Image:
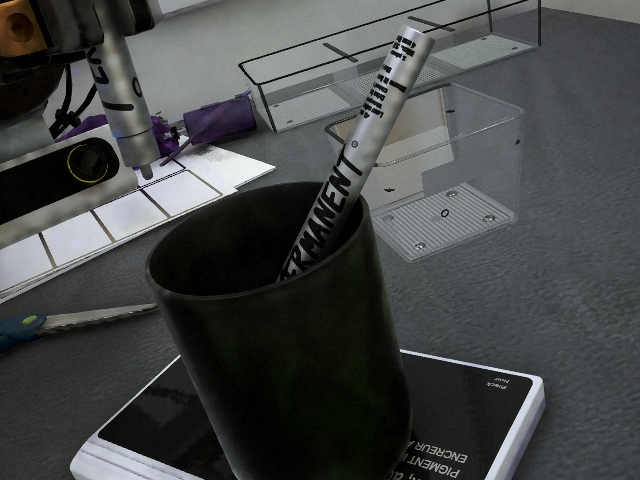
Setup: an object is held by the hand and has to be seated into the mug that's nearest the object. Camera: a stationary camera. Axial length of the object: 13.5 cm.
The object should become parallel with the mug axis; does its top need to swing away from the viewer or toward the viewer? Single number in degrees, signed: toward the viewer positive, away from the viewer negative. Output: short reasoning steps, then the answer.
Bottom at [149, 179]
30 mm back along its center line: [121, 96]
If it were straight, that would be at [117, 98]
The difference has a component of 1.0 px away from the viewer
At about 0.63 px/mm, that's 1.0 / 0.63 = 1.6 mm
Its top leans asin(1.6 / 30) = 3° that way, so its bottom points toward the viewer
So: 3

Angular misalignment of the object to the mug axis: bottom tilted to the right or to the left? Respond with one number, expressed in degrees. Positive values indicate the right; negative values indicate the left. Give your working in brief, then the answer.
Bottom at [149, 179]
30 mm back along its center line: [121, 96]
If it were straight, that would be at [117, 98]
The difference has a component of 4.6 px to the right
At about 3.07 px/mm, that's 4.6 / 3.07 = 1.5 mm
Its top leans asin(1.5 / 30) = 3° that way, so its bottom points to the left
So: -3

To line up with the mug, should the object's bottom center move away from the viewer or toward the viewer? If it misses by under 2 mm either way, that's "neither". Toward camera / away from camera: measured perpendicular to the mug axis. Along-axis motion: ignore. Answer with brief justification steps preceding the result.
Bottom at [149, 179], mug at [255, 232]
Gap along the axis ≈ 26.7 mm
Pushed straight in, it lands at [174, 244]
Its miss has a component of 15.4 px away from the viewer
Scale that way ≈ 1.14 px/mm
Offset = 15.4 / 1.14 = 13.5 mm
So: toward
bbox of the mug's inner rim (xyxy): [149, 182, 362, 295]
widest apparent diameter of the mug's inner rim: 223 px
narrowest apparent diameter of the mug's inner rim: 94 px
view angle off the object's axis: 75°
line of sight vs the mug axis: 65°
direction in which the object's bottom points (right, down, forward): [0.21, 0.89, 0.40]
